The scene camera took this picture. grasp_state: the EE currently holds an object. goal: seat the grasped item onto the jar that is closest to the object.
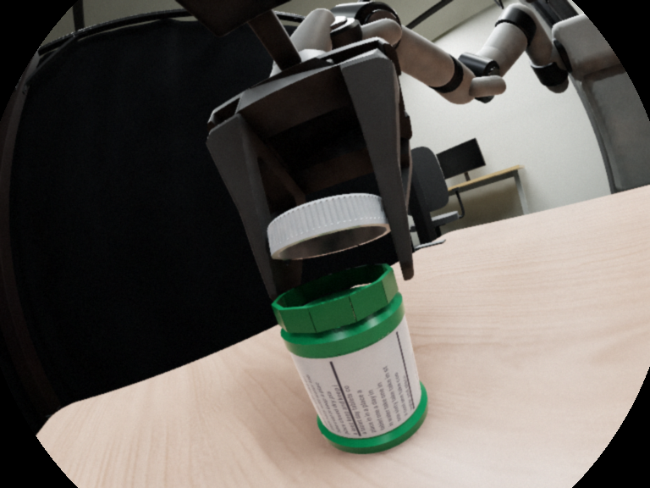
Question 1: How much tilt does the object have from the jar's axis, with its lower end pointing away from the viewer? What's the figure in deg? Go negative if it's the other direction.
-12.0
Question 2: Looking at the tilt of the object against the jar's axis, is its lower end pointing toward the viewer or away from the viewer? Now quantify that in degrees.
Toward, 12.0 degrees
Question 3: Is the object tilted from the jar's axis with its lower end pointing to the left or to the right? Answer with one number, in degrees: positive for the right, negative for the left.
-4.1
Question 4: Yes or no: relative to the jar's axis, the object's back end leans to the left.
No
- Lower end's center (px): (333, 244)
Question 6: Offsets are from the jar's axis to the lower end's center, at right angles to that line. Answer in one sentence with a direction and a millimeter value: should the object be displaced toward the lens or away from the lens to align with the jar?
It should be displaced 12.8 mm toward the lens.
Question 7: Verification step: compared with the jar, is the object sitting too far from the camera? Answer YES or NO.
YES
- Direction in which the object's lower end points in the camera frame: [0.23, 0.96, -0.18]
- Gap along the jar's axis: 9.7 mm
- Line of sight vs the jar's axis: 78.6 degrees
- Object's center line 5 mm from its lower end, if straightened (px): (328, 230)
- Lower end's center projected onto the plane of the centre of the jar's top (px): (341, 272)
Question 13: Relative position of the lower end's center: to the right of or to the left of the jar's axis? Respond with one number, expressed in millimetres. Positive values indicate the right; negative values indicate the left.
4.1
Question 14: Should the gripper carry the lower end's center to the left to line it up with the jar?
Yes
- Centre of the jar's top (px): (331, 283)
